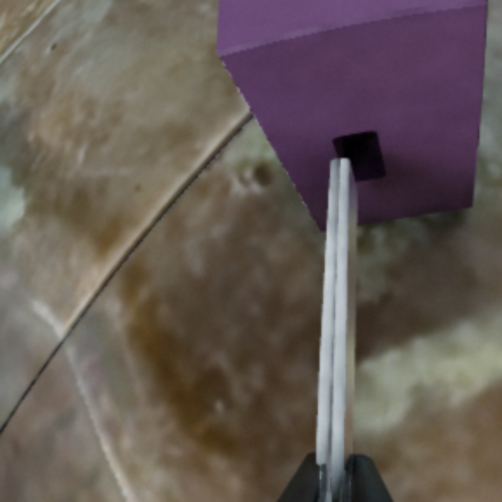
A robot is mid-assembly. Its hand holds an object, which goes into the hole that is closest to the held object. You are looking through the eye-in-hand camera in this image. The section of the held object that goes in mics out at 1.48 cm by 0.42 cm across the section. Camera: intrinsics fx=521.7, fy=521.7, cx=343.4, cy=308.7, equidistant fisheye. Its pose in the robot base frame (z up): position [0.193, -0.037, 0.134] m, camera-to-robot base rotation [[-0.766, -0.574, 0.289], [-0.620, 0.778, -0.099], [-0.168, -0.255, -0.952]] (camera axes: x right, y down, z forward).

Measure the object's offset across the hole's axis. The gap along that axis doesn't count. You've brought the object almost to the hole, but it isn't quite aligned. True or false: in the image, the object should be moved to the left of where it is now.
False

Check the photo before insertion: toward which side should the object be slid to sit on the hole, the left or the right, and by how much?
The right, 4.0 mm

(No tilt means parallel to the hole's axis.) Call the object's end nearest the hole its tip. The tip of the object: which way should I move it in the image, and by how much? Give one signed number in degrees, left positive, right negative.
8°

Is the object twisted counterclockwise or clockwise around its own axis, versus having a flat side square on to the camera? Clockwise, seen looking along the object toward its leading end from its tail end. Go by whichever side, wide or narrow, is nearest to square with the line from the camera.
counterclockwise

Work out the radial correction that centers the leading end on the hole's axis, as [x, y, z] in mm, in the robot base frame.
[-2.8, -2.8, -0.5]

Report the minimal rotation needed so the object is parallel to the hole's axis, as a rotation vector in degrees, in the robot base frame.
[0, 0, 8]

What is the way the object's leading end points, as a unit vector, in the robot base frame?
[0.61, -0.80, -0.01]
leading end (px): (344, 174)
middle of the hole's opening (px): (361, 158)
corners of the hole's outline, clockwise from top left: (330, 138), (376, 129), (387, 176), (348, 183)
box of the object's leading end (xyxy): [330, 156, 357, 191]
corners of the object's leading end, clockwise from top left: (330, 157), (349, 156), (357, 190), (340, 191)
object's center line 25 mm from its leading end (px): (341, 283)
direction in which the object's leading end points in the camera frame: [0.03, -0.96, 0.26]
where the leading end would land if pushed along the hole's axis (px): (343, 160)
